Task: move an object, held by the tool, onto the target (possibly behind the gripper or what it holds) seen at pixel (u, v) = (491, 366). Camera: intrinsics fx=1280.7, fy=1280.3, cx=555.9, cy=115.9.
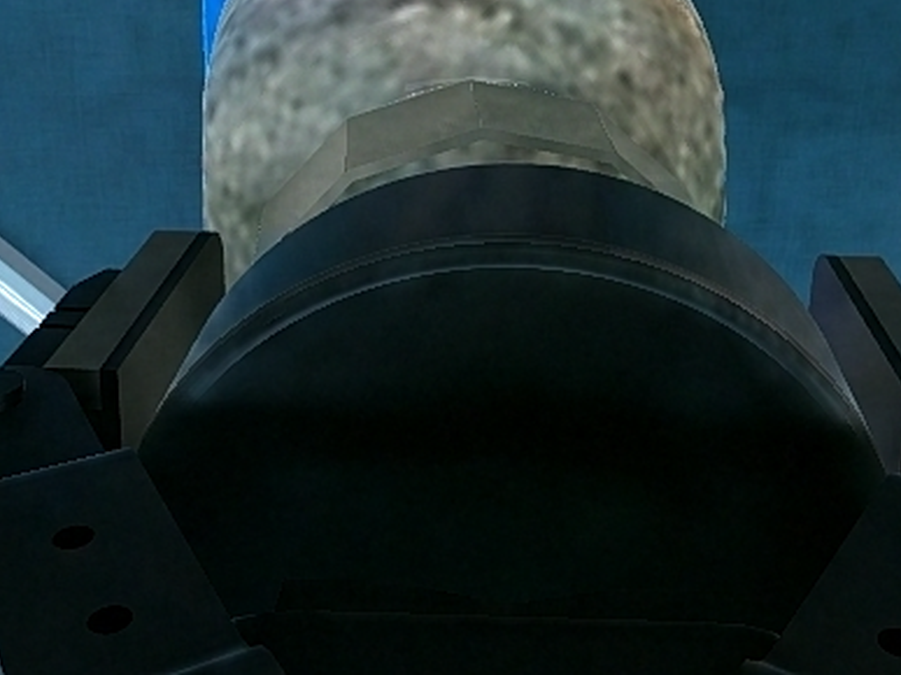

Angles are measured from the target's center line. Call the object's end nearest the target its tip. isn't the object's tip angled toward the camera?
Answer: no
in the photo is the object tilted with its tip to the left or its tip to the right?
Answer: right
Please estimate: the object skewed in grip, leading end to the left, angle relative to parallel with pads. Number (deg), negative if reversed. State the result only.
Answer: 0
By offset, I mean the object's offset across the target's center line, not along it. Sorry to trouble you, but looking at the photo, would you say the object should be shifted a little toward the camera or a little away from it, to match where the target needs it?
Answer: away
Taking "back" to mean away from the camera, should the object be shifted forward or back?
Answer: back
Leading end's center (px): (513, 479)
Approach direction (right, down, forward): [-0.15, -0.33, 0.93]
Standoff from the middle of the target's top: 25.3 mm
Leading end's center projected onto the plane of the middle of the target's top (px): (487, 347)
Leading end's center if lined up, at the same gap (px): (516, 501)
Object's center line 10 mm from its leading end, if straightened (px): (525, 546)
